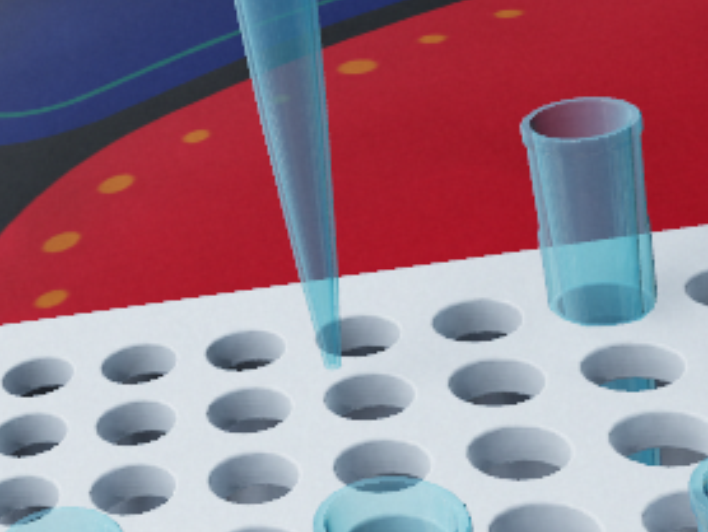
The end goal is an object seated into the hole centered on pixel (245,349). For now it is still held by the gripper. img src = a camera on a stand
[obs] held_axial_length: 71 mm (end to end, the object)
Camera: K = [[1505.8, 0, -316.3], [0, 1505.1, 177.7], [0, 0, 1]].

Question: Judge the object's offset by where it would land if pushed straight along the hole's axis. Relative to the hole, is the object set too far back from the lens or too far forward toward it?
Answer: Too far forward toward the lens, 8.2 mm.
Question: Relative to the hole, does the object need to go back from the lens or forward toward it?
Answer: Back from the lens, 8.2 mm.
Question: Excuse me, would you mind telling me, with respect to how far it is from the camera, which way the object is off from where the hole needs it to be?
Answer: Too near the camera
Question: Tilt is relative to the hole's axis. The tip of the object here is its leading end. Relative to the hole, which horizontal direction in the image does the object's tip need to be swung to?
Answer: Right
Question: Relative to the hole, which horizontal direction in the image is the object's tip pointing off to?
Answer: Left
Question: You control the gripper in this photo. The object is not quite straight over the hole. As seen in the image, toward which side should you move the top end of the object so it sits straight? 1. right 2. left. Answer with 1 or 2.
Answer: 2
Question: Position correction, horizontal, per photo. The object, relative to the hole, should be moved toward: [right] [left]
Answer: Left
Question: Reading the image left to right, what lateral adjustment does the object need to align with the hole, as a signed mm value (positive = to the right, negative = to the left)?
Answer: -7.4 mm
